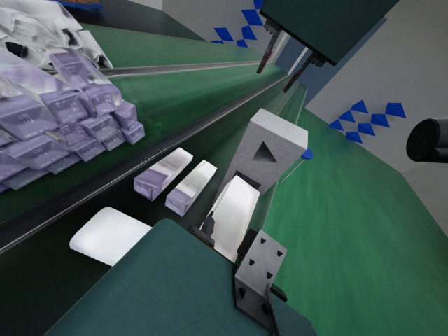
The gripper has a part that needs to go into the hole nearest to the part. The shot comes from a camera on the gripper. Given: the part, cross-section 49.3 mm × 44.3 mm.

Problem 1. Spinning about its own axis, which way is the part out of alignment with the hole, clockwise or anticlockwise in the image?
It's out clockwise.
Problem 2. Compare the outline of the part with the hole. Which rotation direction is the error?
Clockwise
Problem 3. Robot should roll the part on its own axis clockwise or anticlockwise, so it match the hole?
anticlockwise
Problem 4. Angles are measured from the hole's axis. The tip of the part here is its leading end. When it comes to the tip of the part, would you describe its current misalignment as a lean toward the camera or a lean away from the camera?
Toward
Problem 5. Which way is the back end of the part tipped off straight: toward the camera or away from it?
The back end is tipped away from the camera.
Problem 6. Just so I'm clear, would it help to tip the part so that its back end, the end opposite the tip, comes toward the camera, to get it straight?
Yes
